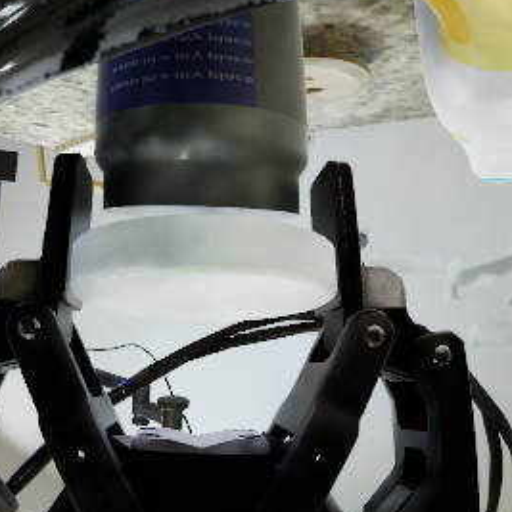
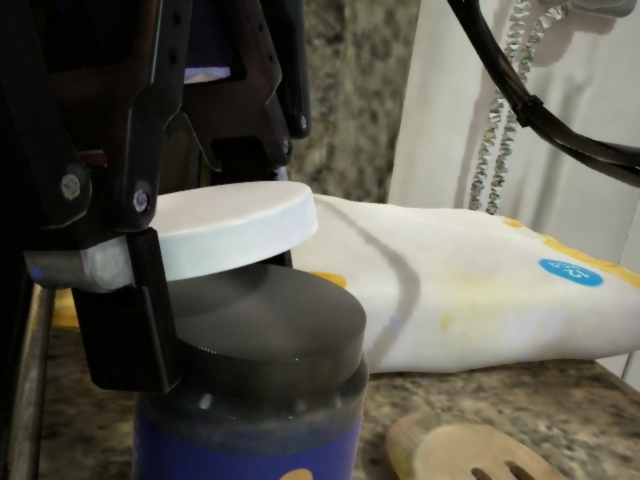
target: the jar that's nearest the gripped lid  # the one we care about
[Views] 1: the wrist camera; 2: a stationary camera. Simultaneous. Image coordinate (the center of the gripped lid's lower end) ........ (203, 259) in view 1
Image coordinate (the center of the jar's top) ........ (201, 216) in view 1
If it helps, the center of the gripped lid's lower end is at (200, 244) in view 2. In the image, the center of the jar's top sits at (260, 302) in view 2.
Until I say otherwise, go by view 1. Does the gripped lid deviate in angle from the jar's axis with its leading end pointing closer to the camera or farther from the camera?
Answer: farther
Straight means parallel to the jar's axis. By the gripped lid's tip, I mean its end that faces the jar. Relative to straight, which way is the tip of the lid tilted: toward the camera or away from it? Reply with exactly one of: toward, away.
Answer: away
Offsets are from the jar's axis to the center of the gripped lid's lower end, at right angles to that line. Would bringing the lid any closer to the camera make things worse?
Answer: Yes
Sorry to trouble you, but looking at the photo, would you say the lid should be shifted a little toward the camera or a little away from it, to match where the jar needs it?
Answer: away
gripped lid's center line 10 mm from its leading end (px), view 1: (202, 298)
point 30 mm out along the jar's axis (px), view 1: (198, 317)
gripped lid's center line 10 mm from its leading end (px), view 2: (192, 209)
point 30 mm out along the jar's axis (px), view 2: (271, 197)
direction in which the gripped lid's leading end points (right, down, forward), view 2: [0.15, 0.96, 0.25]
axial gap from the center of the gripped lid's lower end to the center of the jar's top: 12.4 mm
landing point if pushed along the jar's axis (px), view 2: (197, 285)
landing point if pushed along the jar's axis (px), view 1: (204, 210)
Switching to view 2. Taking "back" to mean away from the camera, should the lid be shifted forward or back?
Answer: forward
